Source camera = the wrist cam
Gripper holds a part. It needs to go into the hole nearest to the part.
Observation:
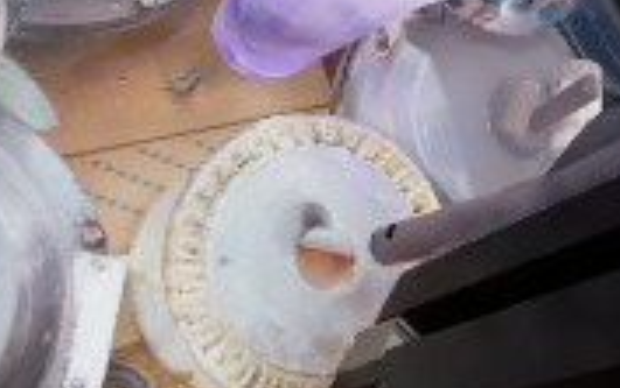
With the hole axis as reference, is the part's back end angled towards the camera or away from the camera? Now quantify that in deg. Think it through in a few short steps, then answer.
If it were straight, the part would be seen about 30° from end-on
It's seen about 30° from end-on
Its back end leans 30 - 30 = 0°
Final answer: 0°

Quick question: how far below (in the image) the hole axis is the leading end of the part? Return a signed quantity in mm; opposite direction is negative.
0.7

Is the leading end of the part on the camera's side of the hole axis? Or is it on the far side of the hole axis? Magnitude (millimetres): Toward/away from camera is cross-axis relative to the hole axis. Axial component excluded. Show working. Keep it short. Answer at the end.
Leading end at [387, 246], hole at [327, 259]
Gap along the axis ≈ 63.7 mm
Pushed straight in, it lands at [311, 264]
Its miss has a component of 16.8 px towards the camera
Scale that way ≈ 2.25 px/mm
Offset = 16.8 / 2.25 = 7.5 mm
Final answer: Camera's side, 7.5 mm

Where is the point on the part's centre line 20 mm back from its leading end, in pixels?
[418, 238]

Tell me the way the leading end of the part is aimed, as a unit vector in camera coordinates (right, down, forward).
[-0.56, 0.21, 0.80]
